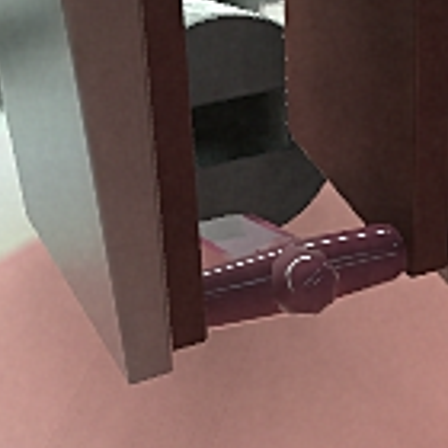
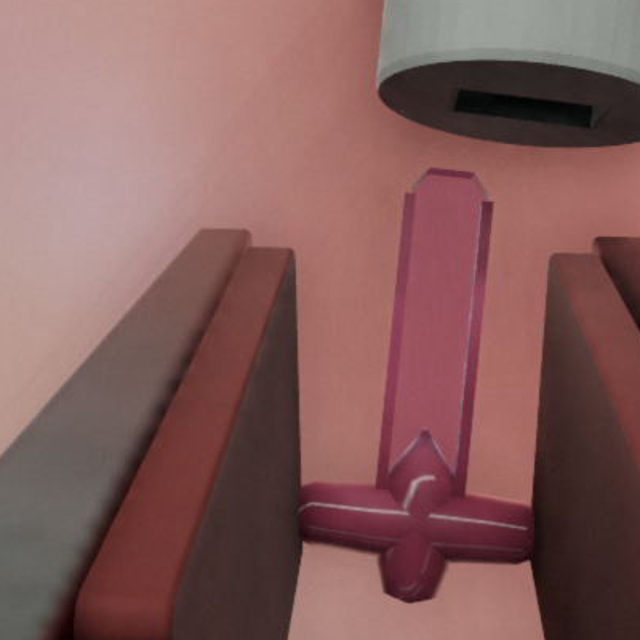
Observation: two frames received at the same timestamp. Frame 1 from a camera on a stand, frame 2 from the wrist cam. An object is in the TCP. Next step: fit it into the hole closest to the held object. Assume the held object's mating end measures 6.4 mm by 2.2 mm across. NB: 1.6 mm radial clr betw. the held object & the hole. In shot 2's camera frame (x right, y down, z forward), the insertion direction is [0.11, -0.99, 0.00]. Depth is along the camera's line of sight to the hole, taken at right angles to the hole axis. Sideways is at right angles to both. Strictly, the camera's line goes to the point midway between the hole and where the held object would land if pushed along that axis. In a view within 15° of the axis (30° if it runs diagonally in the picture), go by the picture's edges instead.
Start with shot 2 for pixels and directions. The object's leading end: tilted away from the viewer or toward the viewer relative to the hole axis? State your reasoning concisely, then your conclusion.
Leading end at (451, 173)
30 mm back along its center line: (410, 585)
If it were straight, that would be at (407, 582)
The difference has a component of 2.7 px toward the viewer
At about 2.34 px/mm, that's 2.7 / 2.34 = 1.2 mm
Its rear end leans asin(1.2 / 30) = 2° that way, so its leading end points away from the viewer
Answer: Away

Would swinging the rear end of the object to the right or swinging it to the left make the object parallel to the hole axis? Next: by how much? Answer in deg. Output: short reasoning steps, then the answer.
Leading end at (451, 173)
30 mm back along its center line: (410, 585)
If it were straight, that would be at (407, 582)
The difference has a component of 3.7 px to the right
At about 13.83 px/mm, that's 3.7 / 13.83 = 0.3 mm
Its rear end leans asin(0.3 / 30) = 1° that way, so its leading end points to the left
Answer: Left, 1 deg

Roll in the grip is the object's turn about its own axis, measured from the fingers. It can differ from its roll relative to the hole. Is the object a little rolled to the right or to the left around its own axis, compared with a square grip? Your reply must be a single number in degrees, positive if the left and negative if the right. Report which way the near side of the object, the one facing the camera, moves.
-1

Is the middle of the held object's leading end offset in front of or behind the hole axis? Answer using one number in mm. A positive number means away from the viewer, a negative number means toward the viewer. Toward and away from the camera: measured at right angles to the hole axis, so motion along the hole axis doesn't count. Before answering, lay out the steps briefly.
Shot 2: leading end at (451, 173), hole at (527, 109)
Shot 1: leading end at (212, 231), hole at (233, 129)
Let g be the gap along the axis, d the offset away from shot 2's camera, and s the offset to the right in shot 2
s ≈ -4.8 mm
In shot 2 it looks 5.0 mm out along the axis: 0.96 g + 0.26 d + 0.01 s = 5.0
In shot 1 it looks 8.7 mm across the axis (down is positive): 0.73 d - 0.68 s = 8.7
Solving: g = 3.2 mm, d = 7.4 mm
Answer: 7.4
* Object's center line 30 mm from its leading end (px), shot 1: (310, 286)
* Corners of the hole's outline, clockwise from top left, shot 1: (176, 110), (280, 88), (289, 147), (187, 170)
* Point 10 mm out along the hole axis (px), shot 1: (263, 144)
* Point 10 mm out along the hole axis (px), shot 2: (511, 260)
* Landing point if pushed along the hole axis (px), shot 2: (455, 130)
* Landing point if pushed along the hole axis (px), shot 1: (204, 225)
